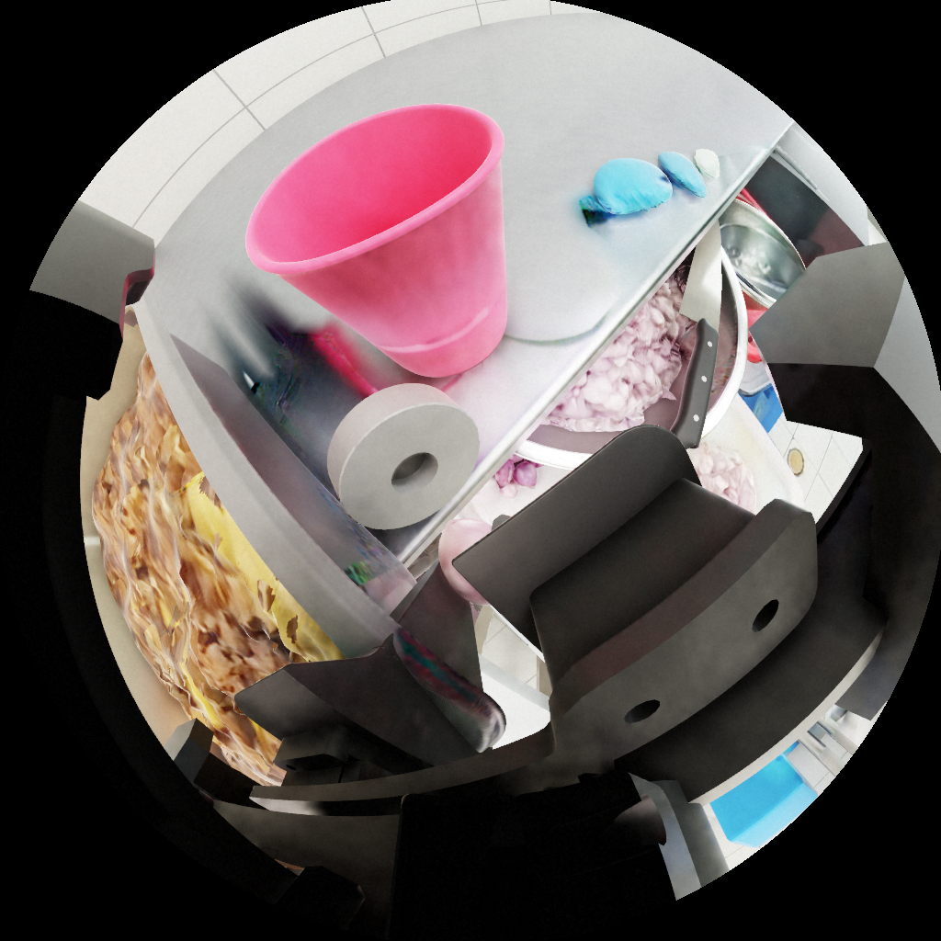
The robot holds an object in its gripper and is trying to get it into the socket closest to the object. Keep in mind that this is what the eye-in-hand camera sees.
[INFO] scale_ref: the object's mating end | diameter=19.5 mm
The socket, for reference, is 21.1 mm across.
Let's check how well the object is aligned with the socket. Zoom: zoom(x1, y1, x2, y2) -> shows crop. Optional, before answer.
zoom(350, 420, 520, 590)
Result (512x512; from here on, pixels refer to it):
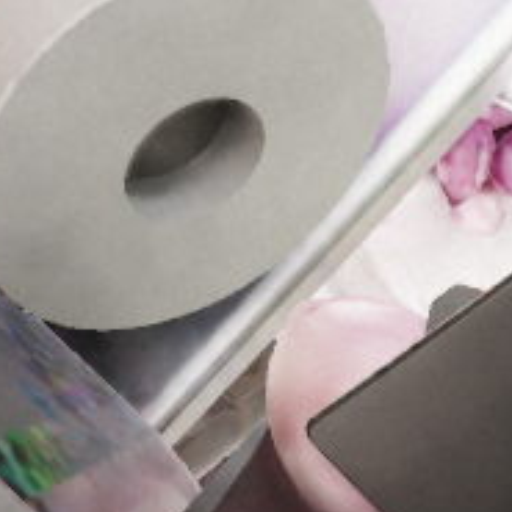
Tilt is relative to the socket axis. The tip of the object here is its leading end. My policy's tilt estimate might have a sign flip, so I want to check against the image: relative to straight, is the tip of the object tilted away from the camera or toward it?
The tip is tilted away from the camera.
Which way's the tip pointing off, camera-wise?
Away from the camera.
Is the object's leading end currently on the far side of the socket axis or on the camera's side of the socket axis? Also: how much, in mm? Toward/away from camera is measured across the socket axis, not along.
far side, 0.2 mm
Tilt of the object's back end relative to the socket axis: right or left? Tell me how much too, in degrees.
left, 2 deg
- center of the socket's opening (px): [196, 162]
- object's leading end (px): [303, 309]
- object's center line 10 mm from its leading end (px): [345, 367]
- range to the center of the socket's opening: 13.3 cm
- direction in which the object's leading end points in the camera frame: [-0.50, -0.55, 0.67]
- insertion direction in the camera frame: [-0.55, -0.60, 0.58]
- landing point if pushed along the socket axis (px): [195, 165]
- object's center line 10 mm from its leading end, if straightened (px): [350, 370]
